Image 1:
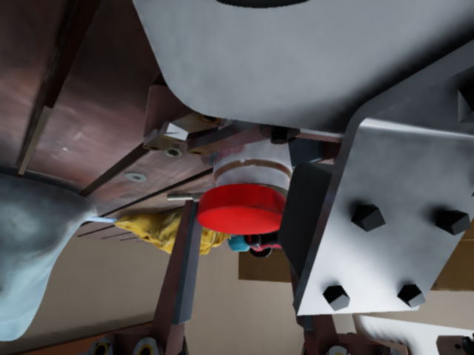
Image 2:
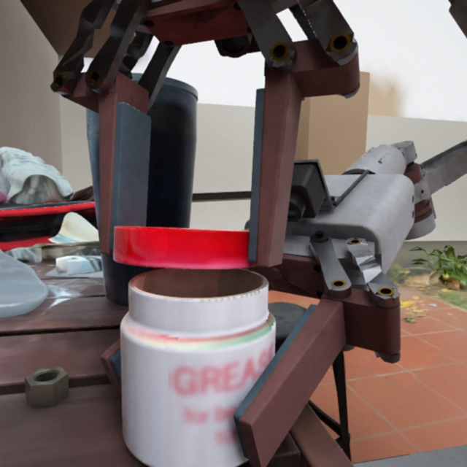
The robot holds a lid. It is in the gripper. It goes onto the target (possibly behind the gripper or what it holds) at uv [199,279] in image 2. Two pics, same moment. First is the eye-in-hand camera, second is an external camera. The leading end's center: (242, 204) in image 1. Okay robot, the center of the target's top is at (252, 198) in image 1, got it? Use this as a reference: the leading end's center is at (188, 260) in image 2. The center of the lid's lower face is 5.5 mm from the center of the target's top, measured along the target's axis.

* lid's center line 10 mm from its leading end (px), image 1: (242, 219)
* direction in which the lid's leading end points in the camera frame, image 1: [0.02, -0.85, 0.53]
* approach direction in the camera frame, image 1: [0.00, -0.90, 0.44]
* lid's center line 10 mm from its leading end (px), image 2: (189, 235)
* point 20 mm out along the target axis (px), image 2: (199, 225)
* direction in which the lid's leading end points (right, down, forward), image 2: [-0.04, 1.00, 0.01]
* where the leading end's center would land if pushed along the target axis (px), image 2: (188, 274)
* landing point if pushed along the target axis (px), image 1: (242, 196)

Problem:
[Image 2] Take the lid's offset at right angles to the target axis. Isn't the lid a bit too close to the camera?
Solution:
No

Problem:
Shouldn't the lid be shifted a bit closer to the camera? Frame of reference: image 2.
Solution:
Yes

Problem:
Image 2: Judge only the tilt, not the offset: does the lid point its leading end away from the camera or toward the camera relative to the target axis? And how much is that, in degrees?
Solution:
5.6 degrees toward

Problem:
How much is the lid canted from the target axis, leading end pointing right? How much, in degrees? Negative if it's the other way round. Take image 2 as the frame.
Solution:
-2.0
